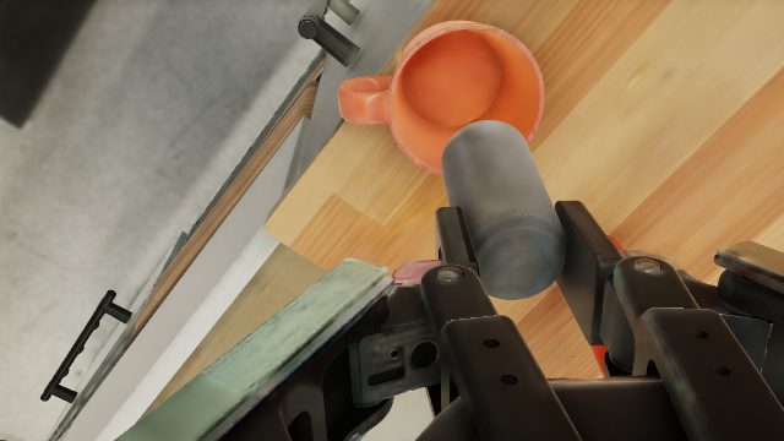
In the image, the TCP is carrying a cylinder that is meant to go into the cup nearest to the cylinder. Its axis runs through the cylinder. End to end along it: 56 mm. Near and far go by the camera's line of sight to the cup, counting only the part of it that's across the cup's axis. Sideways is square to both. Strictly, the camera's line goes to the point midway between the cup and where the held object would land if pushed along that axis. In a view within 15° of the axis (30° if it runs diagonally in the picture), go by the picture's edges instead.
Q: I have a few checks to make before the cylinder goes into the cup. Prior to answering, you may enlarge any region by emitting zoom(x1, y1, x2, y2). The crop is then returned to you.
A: zoom(220, 0, 620, 400)
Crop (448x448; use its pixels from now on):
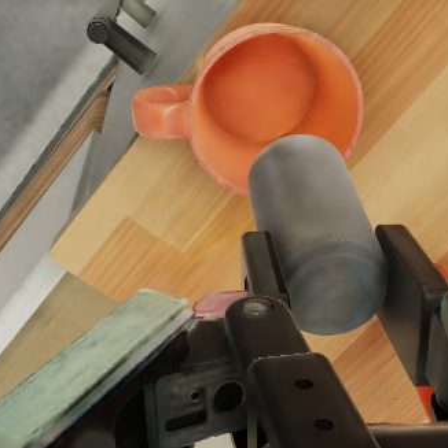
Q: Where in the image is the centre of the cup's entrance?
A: [275, 117]
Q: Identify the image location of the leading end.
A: [296, 177]
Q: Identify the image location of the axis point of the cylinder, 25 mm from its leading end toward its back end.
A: [310, 224]
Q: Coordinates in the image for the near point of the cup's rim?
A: [237, 44]
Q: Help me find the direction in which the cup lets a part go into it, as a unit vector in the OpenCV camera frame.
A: [-0.05, -0.45, 0.89]
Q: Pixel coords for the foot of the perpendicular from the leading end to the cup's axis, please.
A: [294, 153]
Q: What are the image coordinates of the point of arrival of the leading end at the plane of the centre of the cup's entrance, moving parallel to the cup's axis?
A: [277, 139]
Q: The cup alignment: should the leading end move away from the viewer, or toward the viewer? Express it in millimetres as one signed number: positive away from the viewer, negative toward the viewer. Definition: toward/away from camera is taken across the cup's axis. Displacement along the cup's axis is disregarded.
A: -6.8
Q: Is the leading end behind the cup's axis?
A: yes
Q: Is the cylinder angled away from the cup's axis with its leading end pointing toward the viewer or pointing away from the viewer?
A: toward
